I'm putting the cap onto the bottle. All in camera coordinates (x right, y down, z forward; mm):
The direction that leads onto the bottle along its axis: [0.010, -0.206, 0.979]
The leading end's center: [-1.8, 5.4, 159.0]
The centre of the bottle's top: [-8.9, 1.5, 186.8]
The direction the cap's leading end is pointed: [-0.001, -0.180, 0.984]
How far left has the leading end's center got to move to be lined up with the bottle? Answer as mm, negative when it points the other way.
7

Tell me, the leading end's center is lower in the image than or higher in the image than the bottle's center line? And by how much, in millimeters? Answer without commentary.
higher, 2 mm

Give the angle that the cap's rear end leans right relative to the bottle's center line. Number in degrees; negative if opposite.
1

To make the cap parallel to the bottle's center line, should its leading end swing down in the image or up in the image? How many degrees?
up, 2 degrees
